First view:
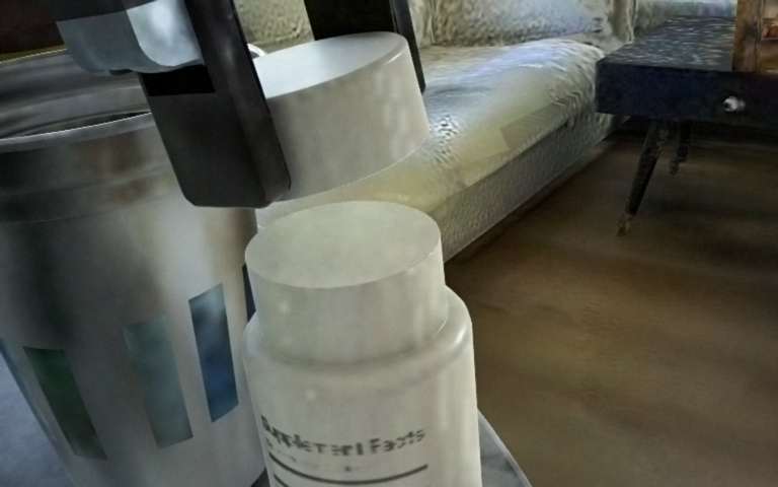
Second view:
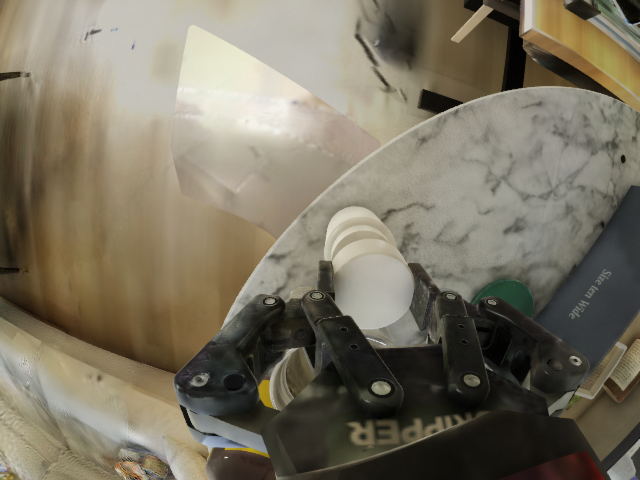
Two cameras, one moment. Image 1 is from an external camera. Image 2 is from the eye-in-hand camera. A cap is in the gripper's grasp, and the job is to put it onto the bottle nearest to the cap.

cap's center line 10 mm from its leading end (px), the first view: (304, 108)
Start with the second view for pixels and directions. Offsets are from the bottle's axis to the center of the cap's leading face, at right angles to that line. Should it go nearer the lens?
Yes
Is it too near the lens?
No
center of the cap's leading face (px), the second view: (368, 277)
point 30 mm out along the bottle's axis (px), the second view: (368, 279)
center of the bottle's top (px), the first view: (342, 239)
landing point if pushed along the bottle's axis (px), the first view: (330, 239)
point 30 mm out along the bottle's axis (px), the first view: (323, 101)
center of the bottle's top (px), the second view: (364, 263)
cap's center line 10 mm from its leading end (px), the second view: (370, 285)
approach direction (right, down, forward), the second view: [0.05, -0.21, 0.98]
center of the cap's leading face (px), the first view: (318, 155)
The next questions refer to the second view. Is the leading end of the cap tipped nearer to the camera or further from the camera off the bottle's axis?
nearer
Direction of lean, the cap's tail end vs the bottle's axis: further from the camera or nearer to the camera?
further
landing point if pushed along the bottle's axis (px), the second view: (365, 267)
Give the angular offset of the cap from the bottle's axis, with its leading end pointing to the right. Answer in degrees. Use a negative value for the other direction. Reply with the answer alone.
-1
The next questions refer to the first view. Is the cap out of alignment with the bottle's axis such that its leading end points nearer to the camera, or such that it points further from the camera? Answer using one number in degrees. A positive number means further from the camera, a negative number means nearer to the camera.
-2
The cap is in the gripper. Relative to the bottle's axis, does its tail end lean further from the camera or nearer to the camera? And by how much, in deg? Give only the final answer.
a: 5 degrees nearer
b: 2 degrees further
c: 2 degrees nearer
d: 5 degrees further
b
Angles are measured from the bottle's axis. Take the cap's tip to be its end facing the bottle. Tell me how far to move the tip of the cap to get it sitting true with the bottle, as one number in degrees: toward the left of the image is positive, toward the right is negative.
9°
